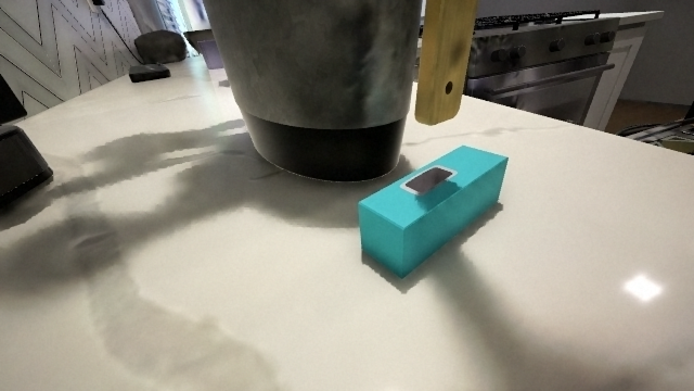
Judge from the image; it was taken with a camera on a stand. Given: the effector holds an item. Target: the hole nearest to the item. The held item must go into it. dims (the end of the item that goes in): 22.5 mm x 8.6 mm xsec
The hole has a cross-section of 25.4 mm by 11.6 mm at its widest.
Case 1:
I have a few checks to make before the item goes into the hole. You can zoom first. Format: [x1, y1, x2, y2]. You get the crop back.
[290, 0, 610, 320]
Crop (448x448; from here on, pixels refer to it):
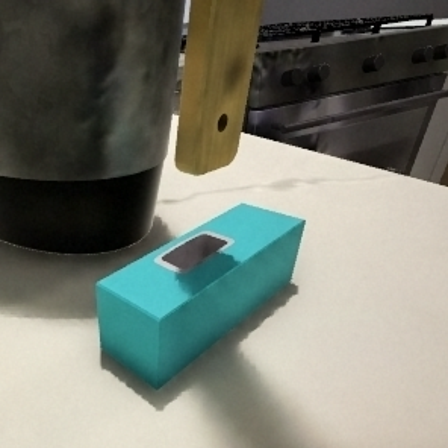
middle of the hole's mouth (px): (194, 250)
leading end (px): (203, 169)
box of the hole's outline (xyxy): [162, 234, 227, 269]
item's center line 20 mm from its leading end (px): (213, 98)
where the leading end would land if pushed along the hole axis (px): (196, 252)
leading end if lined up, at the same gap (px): (201, 168)
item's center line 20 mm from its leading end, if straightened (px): (209, 99)
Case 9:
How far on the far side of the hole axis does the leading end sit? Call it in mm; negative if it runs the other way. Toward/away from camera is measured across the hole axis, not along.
-1.3
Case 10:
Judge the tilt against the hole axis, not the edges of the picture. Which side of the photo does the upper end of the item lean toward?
The right.
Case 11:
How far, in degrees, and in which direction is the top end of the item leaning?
3° to the right
